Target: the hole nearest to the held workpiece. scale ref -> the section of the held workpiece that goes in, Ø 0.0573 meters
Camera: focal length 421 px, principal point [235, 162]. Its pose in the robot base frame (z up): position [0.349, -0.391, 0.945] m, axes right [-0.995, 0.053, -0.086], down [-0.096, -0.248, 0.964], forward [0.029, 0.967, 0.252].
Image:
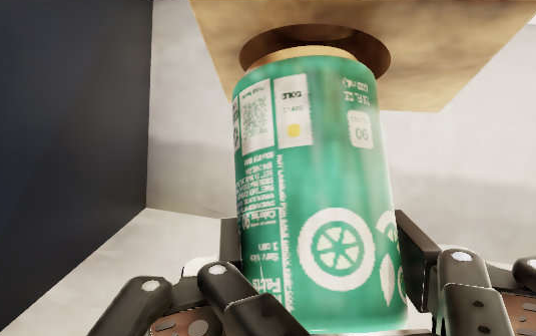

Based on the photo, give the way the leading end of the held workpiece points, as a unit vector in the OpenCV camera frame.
[-0.04, -0.97, 0.26]
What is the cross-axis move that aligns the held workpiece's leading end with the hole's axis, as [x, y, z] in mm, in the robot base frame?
[-4.6, -0.4, -0.2]
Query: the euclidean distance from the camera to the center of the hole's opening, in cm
18.1 cm
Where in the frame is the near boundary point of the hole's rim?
[316, 23]
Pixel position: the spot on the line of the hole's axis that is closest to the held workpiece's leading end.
[311, 74]
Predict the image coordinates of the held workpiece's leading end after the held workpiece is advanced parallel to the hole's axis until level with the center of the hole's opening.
[301, 63]
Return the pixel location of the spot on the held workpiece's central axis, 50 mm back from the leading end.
[311, 193]
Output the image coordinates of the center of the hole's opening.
[312, 64]
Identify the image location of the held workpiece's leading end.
[300, 74]
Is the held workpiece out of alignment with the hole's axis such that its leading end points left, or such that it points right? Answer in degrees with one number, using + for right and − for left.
-8
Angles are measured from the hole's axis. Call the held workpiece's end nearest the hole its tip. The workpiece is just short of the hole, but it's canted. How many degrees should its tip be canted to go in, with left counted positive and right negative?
-8°
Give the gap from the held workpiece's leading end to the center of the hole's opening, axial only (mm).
4.6 mm
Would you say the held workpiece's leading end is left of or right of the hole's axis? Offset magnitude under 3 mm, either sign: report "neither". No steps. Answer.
Left
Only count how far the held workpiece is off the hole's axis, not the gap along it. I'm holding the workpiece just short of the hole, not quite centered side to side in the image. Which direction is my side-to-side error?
Leftward.
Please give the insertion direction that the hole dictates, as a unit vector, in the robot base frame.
[0.00, 0.46, -0.89]
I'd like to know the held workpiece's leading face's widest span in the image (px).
117 px
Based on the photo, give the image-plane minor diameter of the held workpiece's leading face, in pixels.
52 px
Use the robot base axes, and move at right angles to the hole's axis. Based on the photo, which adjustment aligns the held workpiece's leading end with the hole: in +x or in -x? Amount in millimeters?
-x, 4.6 mm
